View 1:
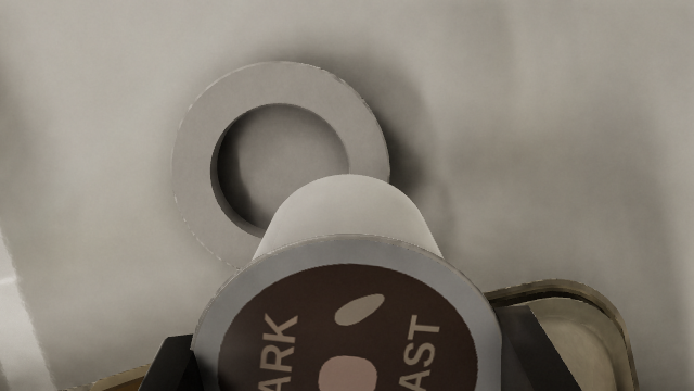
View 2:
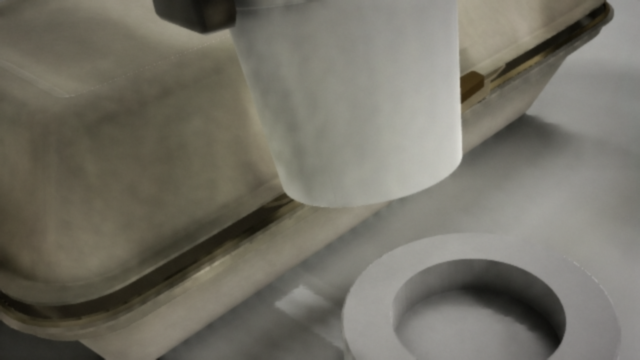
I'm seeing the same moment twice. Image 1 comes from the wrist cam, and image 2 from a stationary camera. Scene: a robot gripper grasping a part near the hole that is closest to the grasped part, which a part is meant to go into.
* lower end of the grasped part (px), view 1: (347, 249)
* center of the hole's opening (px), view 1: (279, 173)
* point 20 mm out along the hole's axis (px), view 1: (272, 185)
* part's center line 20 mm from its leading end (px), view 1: (347, 297)
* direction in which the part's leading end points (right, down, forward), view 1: [0.00, -0.40, 0.92]
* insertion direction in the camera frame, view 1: [0.00, -0.19, 0.98]
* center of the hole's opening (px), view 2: (476, 313)
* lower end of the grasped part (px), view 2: (371, 167)
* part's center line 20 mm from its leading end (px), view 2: (353, 73)
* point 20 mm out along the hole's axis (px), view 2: (478, 244)
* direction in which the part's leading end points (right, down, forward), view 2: [0.20, 0.91, 0.36]
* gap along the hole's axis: 41.7 mm
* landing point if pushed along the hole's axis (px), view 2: (381, 320)
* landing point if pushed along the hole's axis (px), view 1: (347, 210)

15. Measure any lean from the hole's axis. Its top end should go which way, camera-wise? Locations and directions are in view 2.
Toward the camera.

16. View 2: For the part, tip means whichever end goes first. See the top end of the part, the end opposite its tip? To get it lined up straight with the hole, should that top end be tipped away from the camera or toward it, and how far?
Toward the camera, 10 degrees.

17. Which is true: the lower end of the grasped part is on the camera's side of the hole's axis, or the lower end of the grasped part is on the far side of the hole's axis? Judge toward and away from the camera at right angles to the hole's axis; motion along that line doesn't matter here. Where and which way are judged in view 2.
camera's side

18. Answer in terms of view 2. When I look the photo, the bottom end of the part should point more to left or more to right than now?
left

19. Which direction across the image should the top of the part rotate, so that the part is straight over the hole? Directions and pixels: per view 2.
Right
